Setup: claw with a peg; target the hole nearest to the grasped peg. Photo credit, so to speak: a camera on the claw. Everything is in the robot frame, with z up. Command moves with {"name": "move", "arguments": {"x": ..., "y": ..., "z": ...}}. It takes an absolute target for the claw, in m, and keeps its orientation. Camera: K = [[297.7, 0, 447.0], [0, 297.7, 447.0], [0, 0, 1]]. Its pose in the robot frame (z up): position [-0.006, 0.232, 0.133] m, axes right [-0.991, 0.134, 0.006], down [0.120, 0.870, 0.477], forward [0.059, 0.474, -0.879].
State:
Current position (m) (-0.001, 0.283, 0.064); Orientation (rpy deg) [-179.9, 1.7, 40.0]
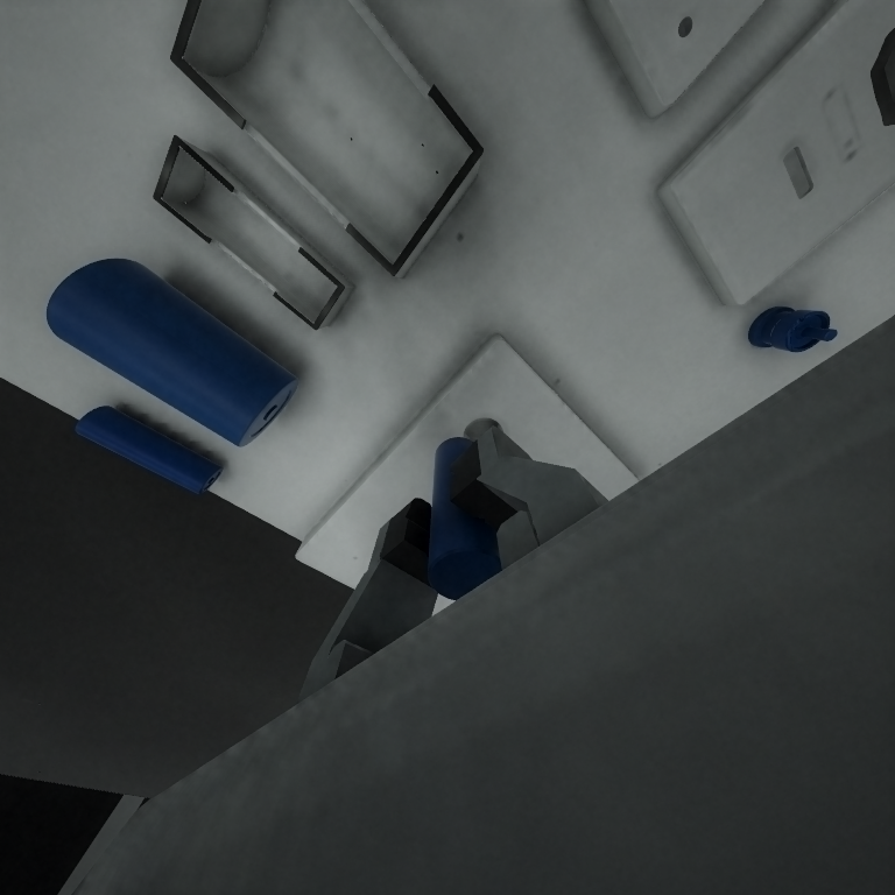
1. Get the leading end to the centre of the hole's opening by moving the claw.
{"name": "move", "arguments": {"x": -0.012, "y": 0.287, "z": 0.043}}
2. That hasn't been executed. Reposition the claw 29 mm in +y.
{"name": "move", "arguments": {"x": -0.001, "y": 0.312, "z": 0.064}}
